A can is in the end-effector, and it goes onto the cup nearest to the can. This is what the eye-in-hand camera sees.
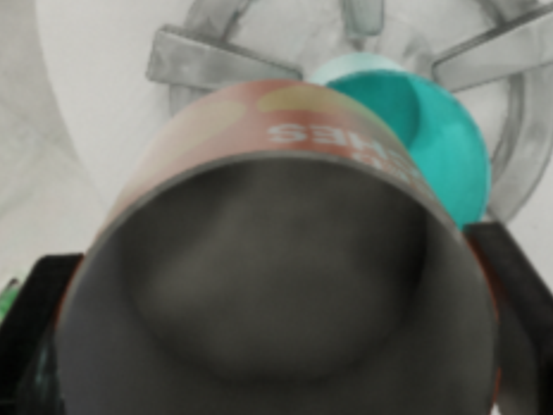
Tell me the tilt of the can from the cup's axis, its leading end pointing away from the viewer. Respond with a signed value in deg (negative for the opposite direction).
-1
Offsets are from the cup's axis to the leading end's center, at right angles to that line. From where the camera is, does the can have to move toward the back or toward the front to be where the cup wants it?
front
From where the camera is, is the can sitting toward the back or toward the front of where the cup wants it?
back
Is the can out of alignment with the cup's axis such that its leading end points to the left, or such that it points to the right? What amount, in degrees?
4° left
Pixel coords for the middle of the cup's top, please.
(380,180)
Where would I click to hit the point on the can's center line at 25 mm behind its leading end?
(278,277)
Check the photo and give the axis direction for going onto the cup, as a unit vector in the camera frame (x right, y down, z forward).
[-0.02, -0.12, 0.99]
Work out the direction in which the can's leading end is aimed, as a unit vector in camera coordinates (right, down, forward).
[-0.08, -0.14, 0.99]
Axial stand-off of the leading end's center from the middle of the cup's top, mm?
3.4 mm
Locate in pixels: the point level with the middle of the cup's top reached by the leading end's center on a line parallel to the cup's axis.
(276,221)
